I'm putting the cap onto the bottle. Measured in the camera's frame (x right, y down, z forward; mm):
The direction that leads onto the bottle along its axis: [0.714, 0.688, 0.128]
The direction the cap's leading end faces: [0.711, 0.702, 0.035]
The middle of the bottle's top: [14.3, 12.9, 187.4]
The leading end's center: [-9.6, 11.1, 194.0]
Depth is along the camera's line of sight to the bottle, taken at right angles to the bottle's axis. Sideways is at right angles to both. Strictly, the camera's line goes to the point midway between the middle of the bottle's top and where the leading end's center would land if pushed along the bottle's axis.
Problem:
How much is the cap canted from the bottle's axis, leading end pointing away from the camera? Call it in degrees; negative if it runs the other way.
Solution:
-5

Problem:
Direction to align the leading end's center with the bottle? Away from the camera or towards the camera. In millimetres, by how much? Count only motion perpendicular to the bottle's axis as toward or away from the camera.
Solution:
towards, 9 mm

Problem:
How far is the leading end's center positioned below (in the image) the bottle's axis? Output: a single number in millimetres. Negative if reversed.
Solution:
15

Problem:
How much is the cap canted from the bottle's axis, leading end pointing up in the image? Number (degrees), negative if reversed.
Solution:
-1
